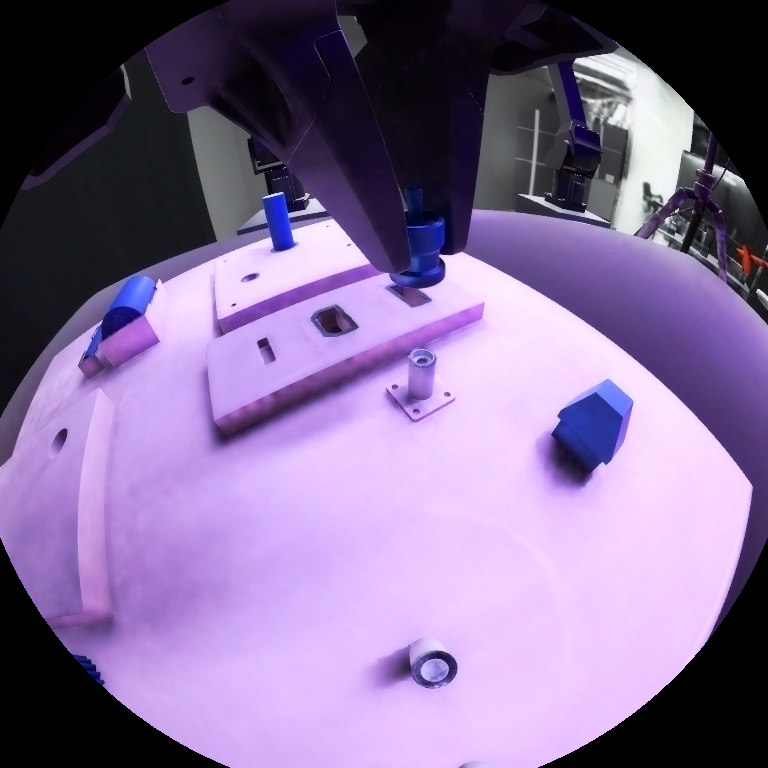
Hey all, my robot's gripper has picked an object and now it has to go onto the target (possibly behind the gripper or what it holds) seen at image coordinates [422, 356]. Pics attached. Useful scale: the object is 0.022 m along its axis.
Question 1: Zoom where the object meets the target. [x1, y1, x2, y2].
[280, 200, 540, 460]
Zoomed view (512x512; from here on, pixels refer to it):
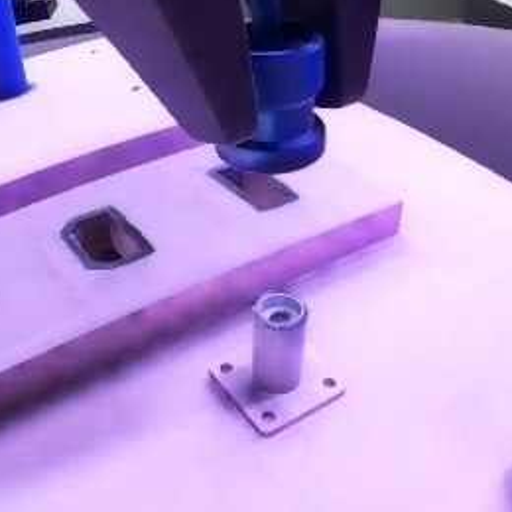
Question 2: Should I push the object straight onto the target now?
Not yet. Swing the object's top 5° to the far side, pivoting on its lower end. Shift the object 2 mm right and 3 mm to the near side. Then guide it straight on.
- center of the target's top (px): [280, 308]
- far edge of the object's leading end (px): [271, 121]
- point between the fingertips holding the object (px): [282, 117]
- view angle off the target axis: 48°
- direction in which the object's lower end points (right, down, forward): [0.10, 0.61, 0.79]
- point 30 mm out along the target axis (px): [286, 117]
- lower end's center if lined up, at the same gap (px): [285, 156]
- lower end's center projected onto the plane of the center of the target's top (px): [268, 296]
